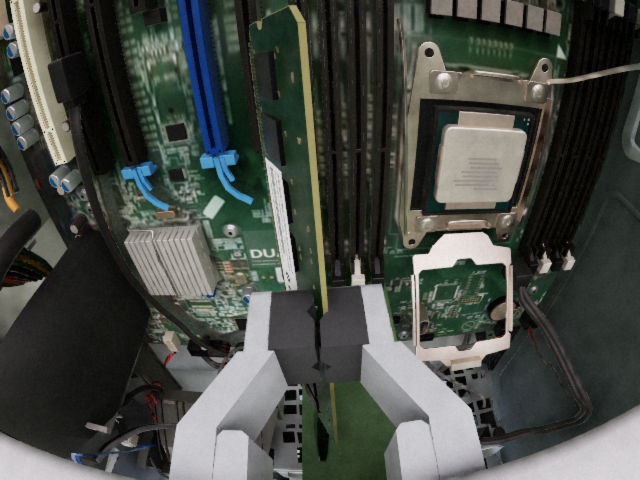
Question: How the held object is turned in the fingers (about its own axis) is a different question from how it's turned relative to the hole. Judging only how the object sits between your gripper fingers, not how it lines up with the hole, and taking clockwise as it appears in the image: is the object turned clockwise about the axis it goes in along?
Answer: No
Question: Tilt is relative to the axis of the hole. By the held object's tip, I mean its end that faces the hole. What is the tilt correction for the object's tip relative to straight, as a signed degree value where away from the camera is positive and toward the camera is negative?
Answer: +7°
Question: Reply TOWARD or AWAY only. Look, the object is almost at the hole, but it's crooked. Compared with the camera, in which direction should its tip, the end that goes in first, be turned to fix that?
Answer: AWAY
